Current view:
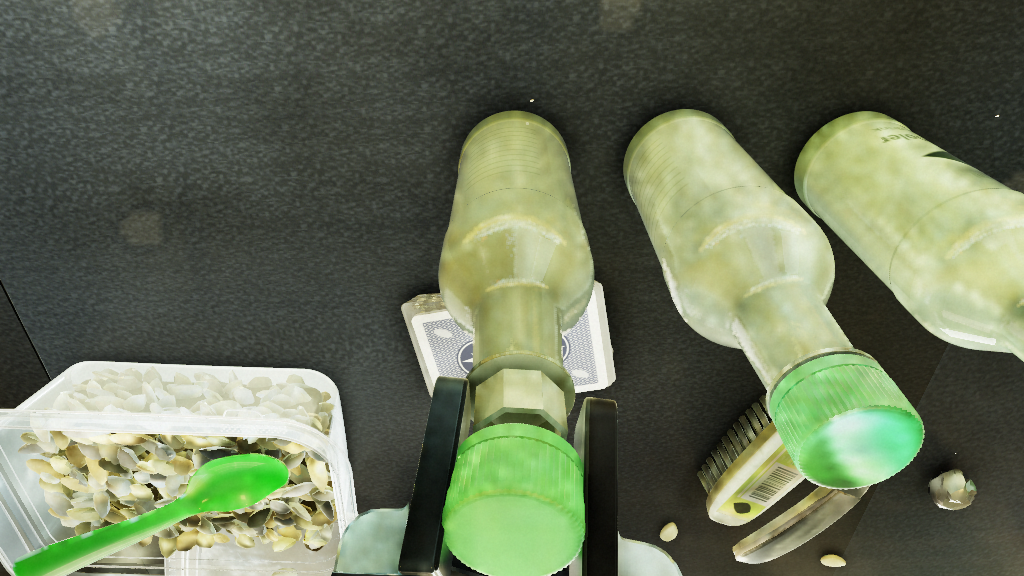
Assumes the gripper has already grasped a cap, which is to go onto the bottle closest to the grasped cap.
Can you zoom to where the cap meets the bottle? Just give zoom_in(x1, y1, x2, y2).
zoom_in(380, 346, 610, 576)
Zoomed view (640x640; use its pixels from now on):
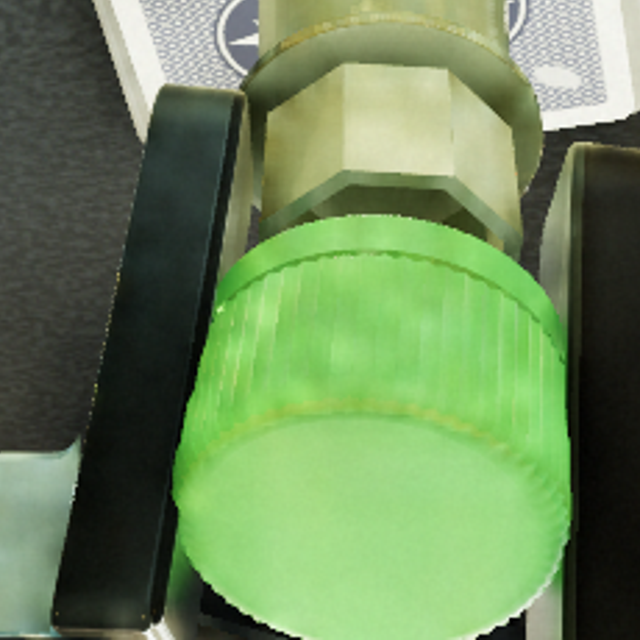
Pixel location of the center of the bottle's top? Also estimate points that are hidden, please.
(385, 268)
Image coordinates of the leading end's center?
(384, 349)
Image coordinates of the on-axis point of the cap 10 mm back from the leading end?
(373, 463)
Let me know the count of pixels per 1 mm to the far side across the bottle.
9.3
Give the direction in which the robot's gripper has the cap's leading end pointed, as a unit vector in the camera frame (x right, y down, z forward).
[0.08, -0.51, 0.86]
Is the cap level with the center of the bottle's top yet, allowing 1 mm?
no
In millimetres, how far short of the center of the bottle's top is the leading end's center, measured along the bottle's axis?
7.8 mm
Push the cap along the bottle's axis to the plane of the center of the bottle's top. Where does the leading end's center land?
(382, 267)
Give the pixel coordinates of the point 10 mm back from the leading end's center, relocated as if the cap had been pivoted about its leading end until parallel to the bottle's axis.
(385, 467)
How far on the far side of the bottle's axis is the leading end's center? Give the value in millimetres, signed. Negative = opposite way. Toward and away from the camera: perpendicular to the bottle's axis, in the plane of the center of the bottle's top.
-0.1
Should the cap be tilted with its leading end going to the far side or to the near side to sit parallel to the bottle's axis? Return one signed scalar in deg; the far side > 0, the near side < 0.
-2
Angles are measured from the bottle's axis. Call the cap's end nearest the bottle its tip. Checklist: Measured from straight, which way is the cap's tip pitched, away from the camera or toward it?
The tip is pitched 2° away from the camera.
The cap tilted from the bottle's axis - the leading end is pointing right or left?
right
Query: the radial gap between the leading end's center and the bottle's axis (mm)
0.3
